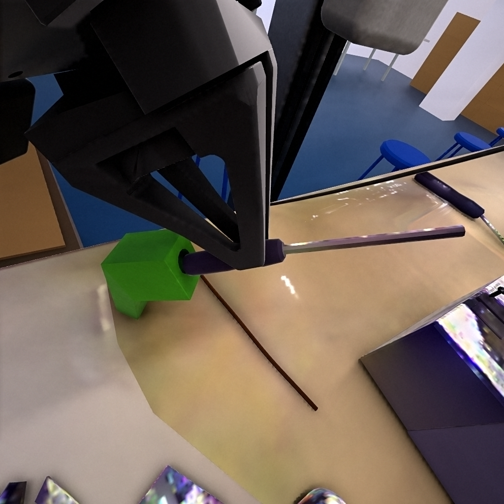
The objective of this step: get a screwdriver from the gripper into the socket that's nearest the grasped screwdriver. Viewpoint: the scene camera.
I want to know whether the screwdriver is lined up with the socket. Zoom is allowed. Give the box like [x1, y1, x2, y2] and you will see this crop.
[150, 220, 250, 320]
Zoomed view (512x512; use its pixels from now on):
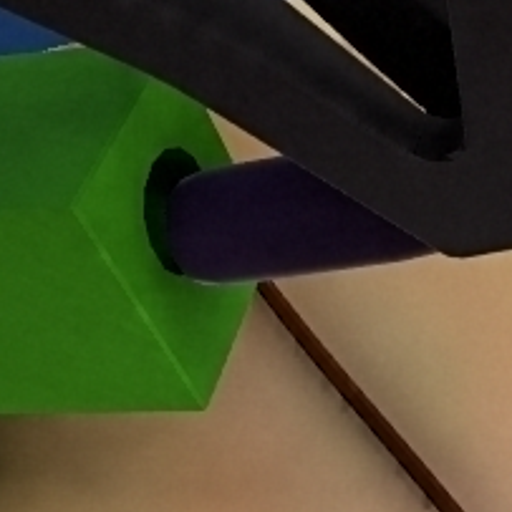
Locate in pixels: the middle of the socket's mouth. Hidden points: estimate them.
(179, 211)
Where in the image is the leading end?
(188, 231)
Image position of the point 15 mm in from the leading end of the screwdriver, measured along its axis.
(309, 214)
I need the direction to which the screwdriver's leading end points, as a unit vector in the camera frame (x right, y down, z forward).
[-0.94, 0.14, 0.32]
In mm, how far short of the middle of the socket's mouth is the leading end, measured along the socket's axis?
2 mm
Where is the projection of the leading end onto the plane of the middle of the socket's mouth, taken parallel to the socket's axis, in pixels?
(170, 232)
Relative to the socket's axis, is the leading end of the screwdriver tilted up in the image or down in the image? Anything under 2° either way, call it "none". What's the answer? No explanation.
Down
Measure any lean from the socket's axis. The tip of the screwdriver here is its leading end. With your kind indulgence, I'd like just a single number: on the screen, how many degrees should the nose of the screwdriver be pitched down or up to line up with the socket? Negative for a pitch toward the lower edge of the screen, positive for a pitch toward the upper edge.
+4°
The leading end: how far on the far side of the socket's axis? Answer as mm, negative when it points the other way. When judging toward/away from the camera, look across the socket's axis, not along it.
-2
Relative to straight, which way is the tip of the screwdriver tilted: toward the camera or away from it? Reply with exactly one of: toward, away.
away
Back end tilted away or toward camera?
toward
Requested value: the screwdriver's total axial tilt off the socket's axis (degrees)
5
